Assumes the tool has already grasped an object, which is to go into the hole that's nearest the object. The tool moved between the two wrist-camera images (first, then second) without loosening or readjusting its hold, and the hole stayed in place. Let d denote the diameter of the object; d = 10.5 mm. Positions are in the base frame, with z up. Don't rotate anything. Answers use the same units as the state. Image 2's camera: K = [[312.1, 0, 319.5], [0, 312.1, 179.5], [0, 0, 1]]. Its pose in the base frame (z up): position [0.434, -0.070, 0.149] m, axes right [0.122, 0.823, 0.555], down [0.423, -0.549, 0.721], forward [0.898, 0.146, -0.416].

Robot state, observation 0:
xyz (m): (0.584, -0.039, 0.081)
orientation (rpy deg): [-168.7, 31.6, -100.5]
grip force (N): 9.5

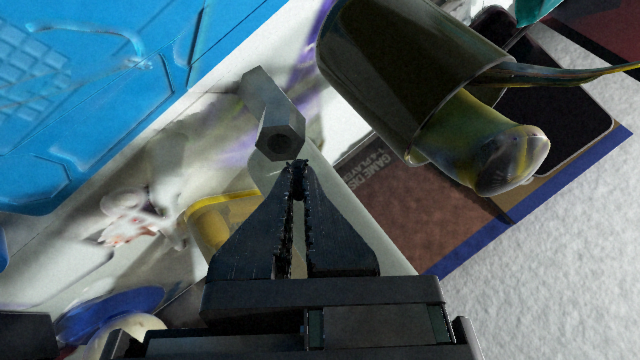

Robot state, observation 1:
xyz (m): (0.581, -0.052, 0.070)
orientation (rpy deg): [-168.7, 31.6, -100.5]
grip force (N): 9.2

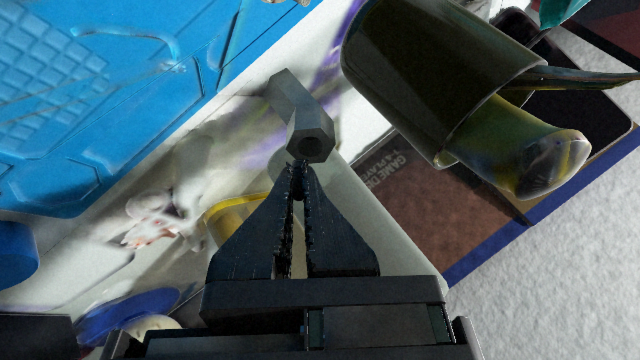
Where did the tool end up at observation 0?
(0.584, -0.039, 0.081)
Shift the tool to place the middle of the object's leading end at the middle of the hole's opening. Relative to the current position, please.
(-0.003, 0.012, -0.005)
